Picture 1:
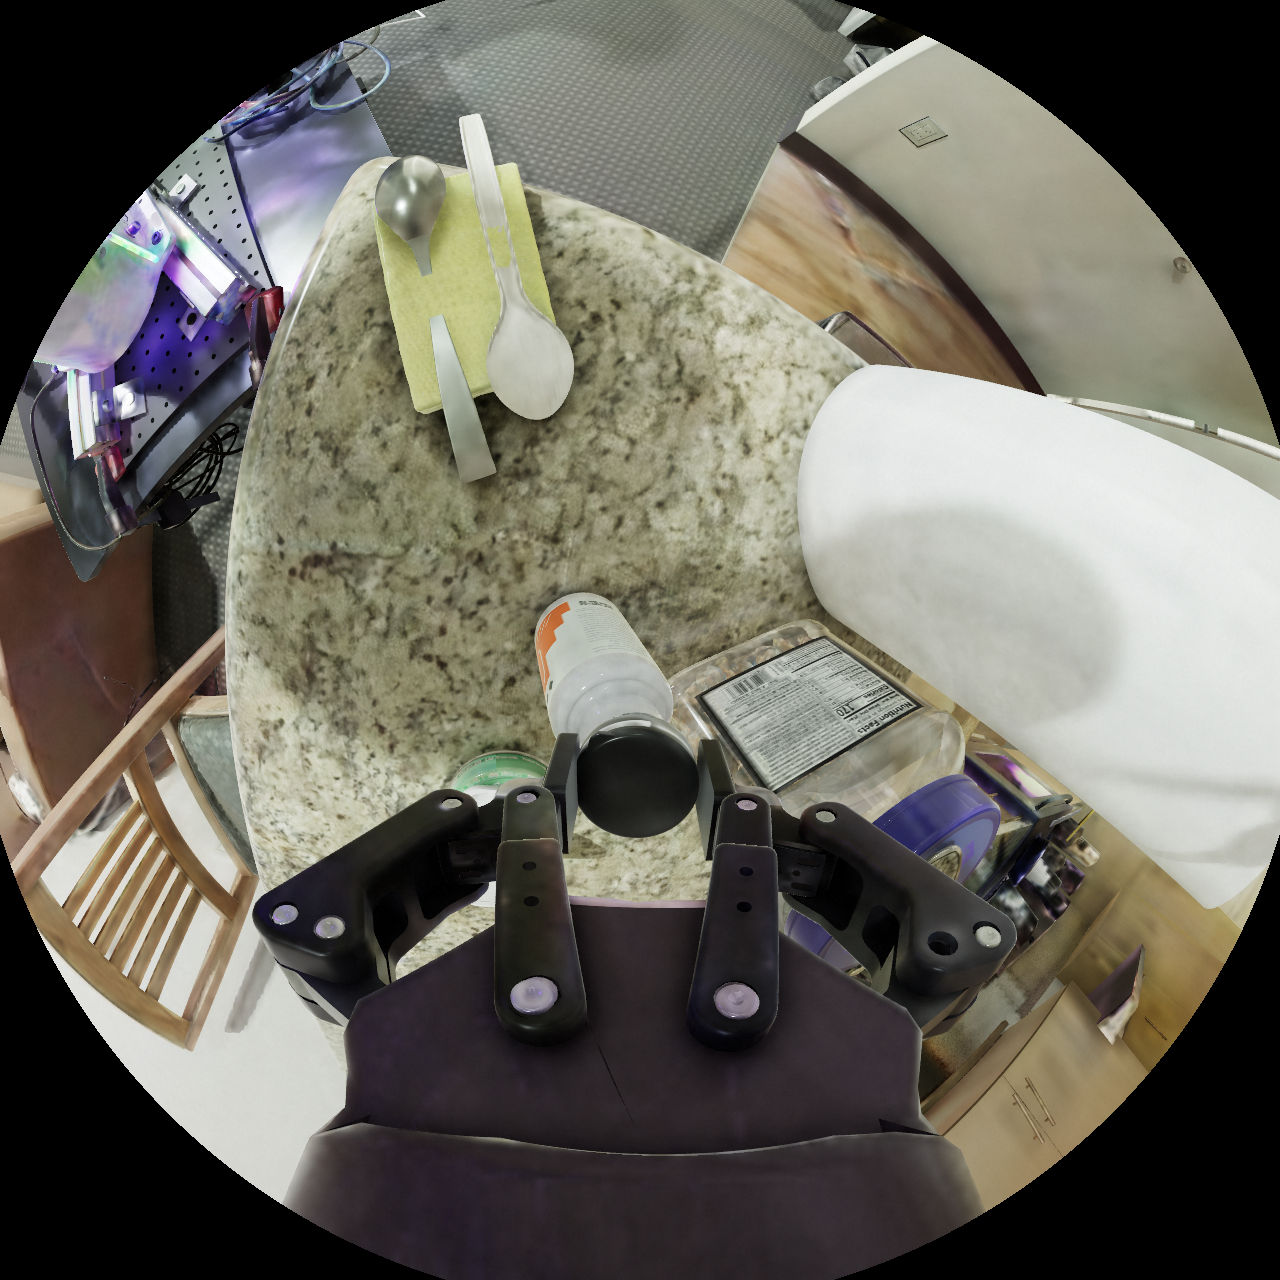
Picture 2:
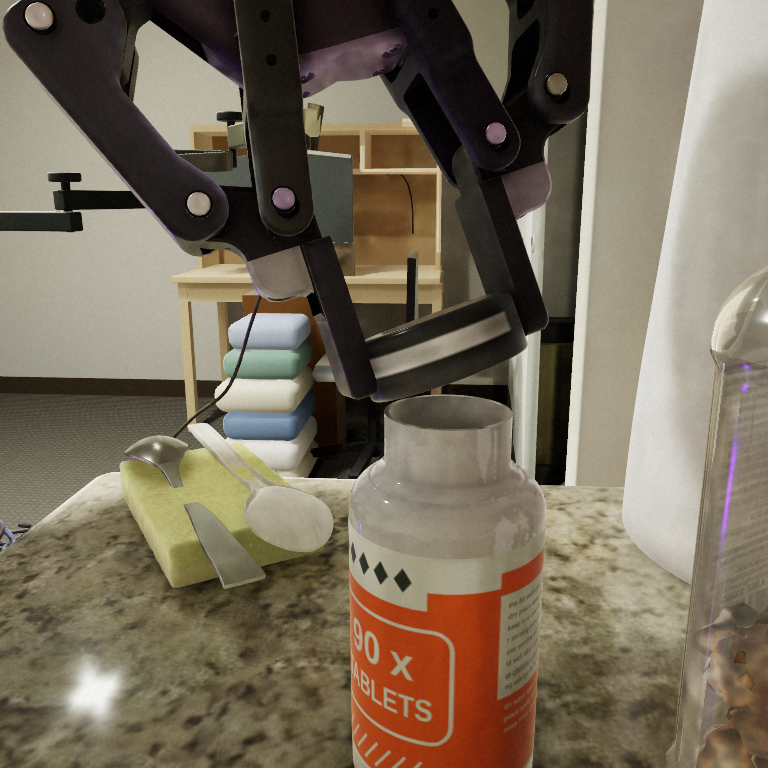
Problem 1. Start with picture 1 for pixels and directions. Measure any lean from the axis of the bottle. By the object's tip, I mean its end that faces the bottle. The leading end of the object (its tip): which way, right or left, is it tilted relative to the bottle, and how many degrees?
Right, 11.8°
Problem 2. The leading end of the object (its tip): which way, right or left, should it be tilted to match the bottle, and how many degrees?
Left, 11.8°
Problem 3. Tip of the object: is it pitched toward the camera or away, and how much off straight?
Away, 18.2°
